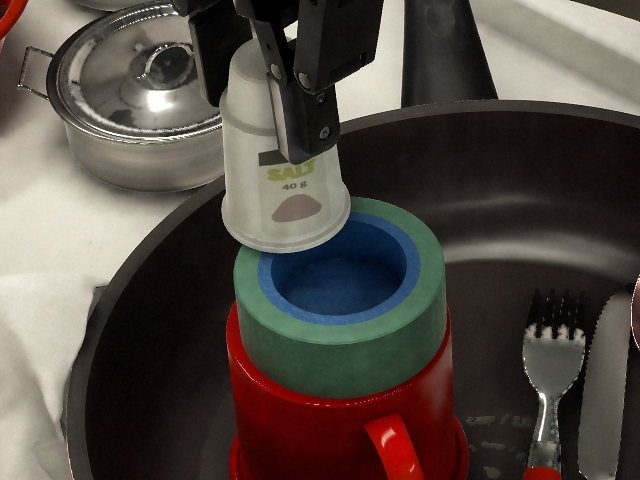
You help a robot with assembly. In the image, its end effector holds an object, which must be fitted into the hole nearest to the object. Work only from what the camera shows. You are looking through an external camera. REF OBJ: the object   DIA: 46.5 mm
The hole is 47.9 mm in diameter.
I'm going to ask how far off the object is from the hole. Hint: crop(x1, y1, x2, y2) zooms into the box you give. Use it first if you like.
crop(100, 30, 490, 420)
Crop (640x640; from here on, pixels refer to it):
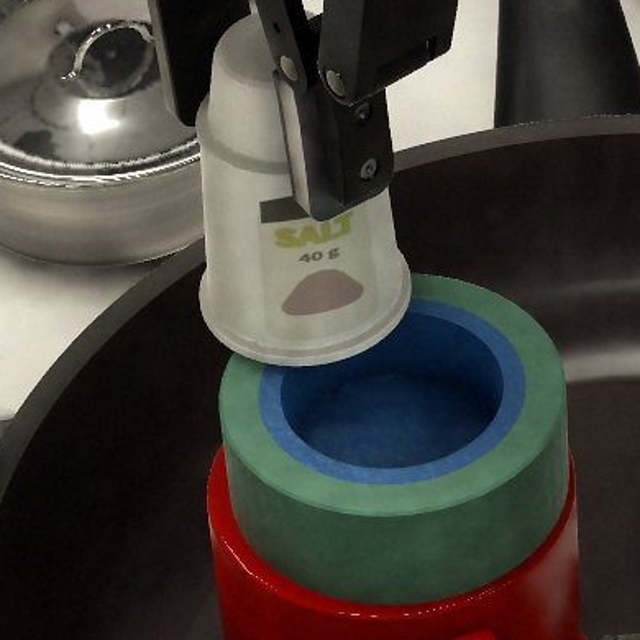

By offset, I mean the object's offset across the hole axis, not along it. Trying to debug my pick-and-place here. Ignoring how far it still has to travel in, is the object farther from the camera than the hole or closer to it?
Farther

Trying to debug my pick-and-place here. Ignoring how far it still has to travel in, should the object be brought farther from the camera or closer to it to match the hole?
Closer

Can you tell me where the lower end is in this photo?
(305,294)

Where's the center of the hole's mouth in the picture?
(391,388)

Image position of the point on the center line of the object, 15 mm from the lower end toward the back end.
(300,243)

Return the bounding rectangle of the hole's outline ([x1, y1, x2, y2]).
[281, 312, 503, 468]

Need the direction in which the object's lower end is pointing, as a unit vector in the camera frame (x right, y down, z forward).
[0.07, 0.73, 0.68]

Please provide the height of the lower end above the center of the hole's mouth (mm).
1

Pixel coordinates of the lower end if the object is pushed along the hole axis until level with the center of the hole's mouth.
(306,298)

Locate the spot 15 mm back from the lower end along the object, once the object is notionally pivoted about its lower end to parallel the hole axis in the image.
(300,243)
